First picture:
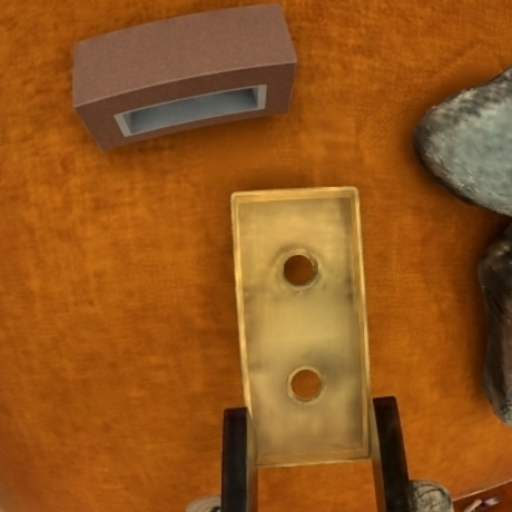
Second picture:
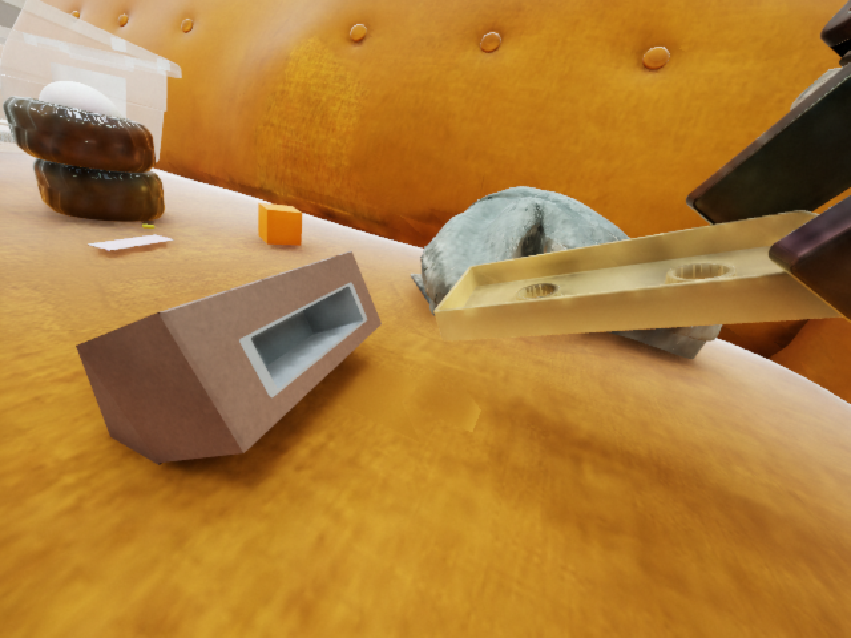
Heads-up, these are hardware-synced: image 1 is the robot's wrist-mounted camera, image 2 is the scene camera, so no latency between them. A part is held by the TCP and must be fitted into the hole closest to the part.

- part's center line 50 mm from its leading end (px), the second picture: (639, 276)
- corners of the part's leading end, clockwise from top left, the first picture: (230, 192), (358, 186), (353, 194), (233, 200)
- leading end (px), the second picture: (457, 298)
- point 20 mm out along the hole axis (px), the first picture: (200, 161)
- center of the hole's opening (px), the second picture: (320, 326)
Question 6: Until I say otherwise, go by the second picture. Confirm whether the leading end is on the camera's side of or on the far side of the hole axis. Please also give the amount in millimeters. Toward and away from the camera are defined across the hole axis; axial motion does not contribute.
far side, 28.9 mm
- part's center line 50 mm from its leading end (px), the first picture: (303, 347)
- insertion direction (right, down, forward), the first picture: [-0.22, -0.98, 0.01]
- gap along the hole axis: 32.6 mm
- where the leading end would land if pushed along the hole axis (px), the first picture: (274, 110)
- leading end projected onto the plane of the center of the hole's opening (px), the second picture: (373, 321)
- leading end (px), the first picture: (294, 192)
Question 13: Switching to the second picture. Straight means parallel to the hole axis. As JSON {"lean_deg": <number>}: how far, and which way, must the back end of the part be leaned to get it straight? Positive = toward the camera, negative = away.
{"lean_deg": -7}
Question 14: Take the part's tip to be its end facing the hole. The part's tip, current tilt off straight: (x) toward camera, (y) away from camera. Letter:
y
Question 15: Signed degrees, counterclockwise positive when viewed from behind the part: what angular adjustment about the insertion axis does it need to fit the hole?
-5
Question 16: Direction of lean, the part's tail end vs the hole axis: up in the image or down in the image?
down
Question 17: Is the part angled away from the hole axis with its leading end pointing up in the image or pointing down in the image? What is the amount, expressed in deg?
up, 8°
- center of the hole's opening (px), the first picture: (191, 109)
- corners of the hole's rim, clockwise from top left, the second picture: (250, 337), (348, 285), (363, 320), (277, 389)
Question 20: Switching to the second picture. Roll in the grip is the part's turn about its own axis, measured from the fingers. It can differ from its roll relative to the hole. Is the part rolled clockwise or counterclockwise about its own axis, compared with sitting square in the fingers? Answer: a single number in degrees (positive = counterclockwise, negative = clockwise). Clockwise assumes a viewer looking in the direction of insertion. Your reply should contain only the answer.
-3
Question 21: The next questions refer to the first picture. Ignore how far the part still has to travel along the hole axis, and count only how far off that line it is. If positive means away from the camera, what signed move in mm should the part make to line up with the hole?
-11.5 mm
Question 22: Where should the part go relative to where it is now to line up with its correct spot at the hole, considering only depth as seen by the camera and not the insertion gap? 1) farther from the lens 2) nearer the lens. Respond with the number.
2
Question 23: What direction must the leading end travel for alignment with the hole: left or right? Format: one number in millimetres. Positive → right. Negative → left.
-26.7
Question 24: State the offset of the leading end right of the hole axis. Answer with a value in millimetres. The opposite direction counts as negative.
26.7
